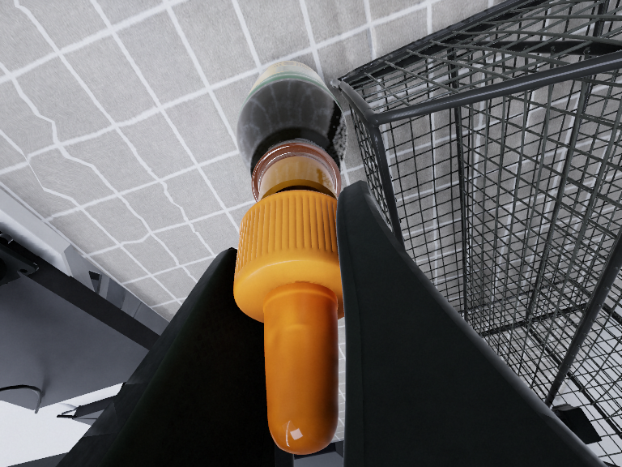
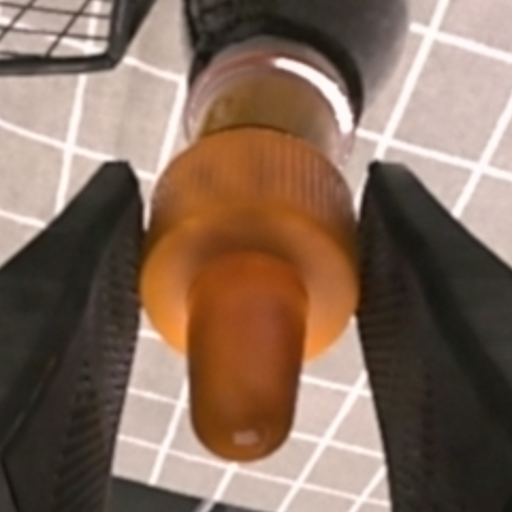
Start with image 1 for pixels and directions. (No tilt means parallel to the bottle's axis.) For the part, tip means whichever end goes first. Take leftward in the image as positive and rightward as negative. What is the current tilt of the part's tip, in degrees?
-2°
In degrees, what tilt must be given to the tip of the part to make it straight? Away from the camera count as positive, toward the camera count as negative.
+8°
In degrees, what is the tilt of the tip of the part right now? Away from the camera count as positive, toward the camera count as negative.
-8°
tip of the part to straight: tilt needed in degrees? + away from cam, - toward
+8°
